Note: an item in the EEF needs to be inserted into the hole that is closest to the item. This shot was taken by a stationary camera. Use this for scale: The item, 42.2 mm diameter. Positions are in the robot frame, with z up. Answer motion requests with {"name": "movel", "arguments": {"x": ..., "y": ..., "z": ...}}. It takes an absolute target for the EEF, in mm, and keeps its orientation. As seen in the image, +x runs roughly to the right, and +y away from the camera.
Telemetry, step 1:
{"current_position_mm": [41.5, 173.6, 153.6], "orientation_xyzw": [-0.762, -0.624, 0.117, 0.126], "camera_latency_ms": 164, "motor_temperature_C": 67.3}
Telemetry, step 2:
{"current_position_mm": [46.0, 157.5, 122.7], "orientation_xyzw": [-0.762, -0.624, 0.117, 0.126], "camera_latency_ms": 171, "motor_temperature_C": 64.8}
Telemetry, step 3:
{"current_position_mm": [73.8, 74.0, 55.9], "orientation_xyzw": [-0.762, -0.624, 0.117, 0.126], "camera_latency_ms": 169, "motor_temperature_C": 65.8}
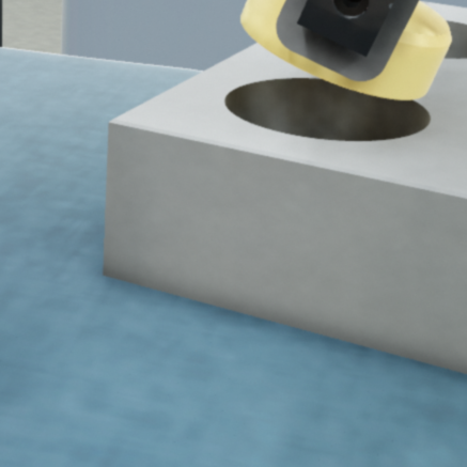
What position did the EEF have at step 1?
[41.5, 173.6, 153.6]
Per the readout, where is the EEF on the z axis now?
55.9
